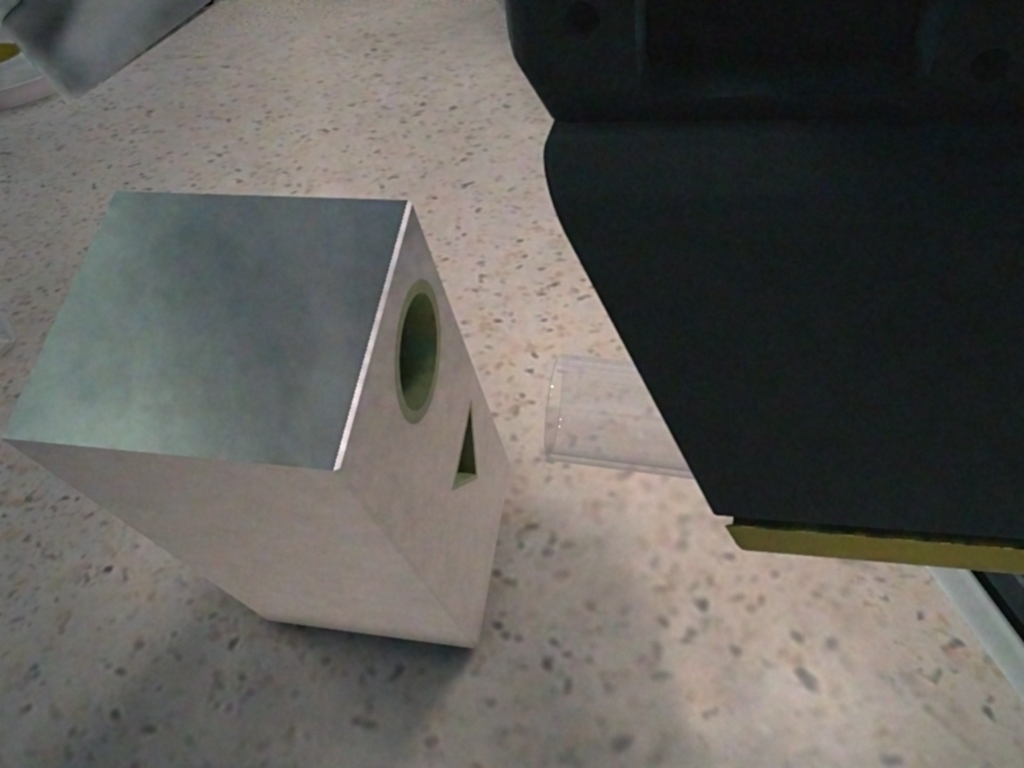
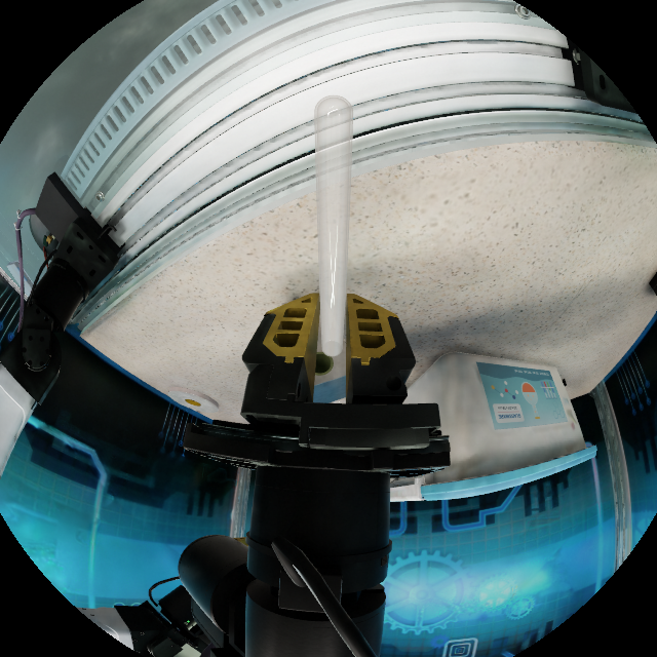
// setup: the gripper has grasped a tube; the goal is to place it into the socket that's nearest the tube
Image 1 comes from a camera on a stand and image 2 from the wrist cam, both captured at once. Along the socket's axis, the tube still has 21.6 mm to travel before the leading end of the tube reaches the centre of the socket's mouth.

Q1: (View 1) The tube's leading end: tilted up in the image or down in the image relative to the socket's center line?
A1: Up

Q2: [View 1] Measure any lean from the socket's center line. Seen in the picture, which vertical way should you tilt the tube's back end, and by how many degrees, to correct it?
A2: Up, 2°

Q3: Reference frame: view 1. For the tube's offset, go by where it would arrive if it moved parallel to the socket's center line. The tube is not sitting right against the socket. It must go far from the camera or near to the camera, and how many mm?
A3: Far from the camera, by 7.0 mm.

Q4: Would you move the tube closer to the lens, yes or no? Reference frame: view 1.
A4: No

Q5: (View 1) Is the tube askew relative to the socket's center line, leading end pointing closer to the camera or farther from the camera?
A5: Closer

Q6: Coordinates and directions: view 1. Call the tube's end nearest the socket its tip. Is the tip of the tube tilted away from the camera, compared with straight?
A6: No

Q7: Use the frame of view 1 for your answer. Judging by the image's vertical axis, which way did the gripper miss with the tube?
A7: Down

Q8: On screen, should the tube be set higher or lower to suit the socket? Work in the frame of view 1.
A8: higher
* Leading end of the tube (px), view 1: (553, 406)
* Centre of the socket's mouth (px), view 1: (419, 351)
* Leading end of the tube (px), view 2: (332, 348)
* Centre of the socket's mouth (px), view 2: (319, 363)
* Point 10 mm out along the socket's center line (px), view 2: (319, 356)
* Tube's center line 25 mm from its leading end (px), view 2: (332, 325)
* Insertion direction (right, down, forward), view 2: [0.01, 0.61, 0.80]
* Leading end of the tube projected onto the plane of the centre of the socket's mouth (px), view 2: (332, 363)
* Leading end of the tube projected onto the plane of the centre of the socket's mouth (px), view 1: (400, 394)
